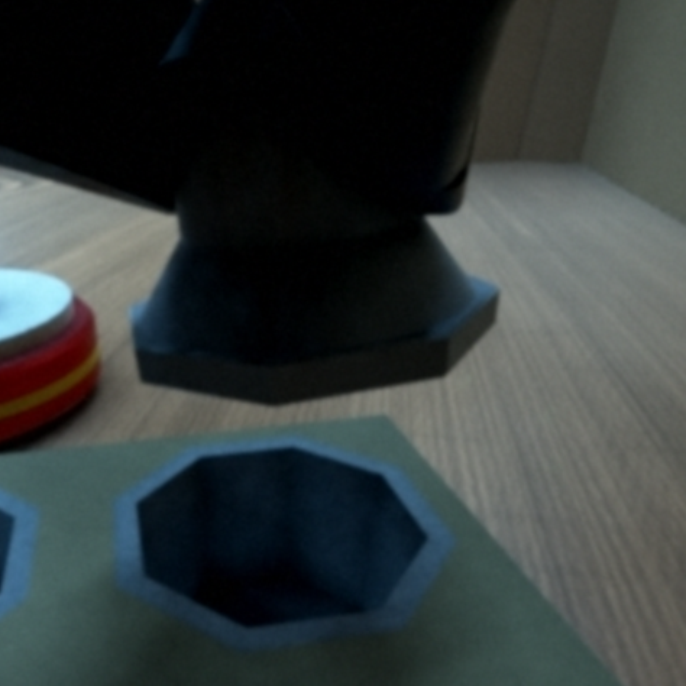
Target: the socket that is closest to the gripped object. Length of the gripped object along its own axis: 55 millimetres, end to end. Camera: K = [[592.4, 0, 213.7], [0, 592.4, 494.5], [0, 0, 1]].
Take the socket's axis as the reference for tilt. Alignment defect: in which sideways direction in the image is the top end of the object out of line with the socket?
Left
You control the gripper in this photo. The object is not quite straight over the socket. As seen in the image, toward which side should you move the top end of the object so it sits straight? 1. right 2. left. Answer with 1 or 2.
1
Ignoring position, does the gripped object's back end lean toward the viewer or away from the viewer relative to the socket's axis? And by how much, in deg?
Away, 2 degrees
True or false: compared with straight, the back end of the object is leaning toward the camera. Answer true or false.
false
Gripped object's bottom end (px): (300, 333)
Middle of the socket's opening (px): (274, 519)
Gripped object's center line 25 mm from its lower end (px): (290, 59)
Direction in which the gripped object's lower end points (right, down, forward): [0.12, 0.84, 0.53]
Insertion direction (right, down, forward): [0.03, 0.82, 0.57]
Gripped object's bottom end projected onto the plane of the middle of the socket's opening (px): (290, 522)
